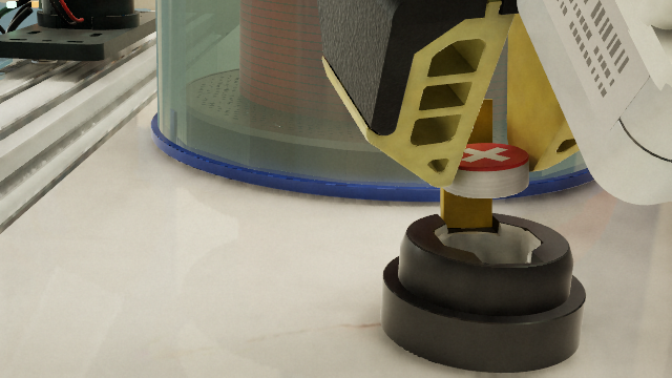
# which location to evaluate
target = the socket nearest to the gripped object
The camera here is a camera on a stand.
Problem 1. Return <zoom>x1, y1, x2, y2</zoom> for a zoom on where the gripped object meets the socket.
<zoom>370, 100, 570, 300</zoom>
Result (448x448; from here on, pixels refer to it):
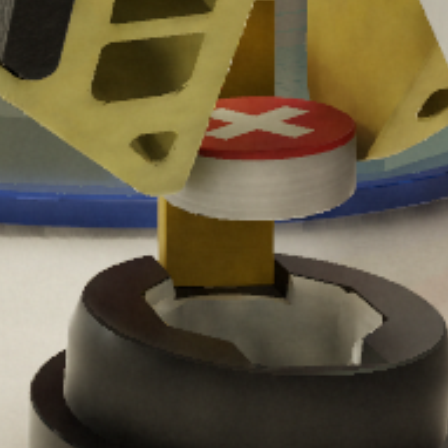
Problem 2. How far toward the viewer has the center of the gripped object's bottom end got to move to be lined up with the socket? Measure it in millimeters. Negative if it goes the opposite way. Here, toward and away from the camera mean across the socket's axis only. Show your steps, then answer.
Lower end at [256, 189], socket at [269, 311]
Gap along the axis ≈ 12.9 mm
Pushed straight in, it lands at [246, 296]
Its miss has a component of 12.0 px away from the viewer
Scale that way ≈ 2.87 px/mm
Offset = 12.0 / 2.87 = 4.2 mm
Answer: 4.2
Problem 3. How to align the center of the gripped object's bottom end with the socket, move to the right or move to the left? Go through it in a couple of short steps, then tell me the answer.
Lower end at [256, 189], socket at [269, 311]
Gap along the axis ≈ 12.9 mm
Pushed straight in, it lands at [246, 296]
Its miss has a component of 23.4 px to the left
Scale that way ≈ 8.85 px/mm
Offset = 23.4 / 8.85 = 2.6 mm
Answer: right
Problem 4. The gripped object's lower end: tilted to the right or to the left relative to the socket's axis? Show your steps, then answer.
Lower end at [256, 189]
10 mm back along its center line: [256, 105]
If it were straight, that would be at [264, 104]
The difference has a component of 8.5 px to the left
At about 9.02 px/mm, that's 8.5 / 9.02 = 0.9 mm
Its top leans asin(0.9 / 10) = 5° that way, so its lower end points to the right
Answer: right
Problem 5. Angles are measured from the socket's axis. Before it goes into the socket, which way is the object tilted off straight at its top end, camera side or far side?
Camera side
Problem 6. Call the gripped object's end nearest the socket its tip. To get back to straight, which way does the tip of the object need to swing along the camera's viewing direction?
Toward the camera
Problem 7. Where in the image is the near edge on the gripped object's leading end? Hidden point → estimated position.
[253, 221]
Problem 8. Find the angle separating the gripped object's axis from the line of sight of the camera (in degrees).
72
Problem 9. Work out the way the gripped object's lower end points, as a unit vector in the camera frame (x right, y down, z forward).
[0.06, 0.95, 0.32]
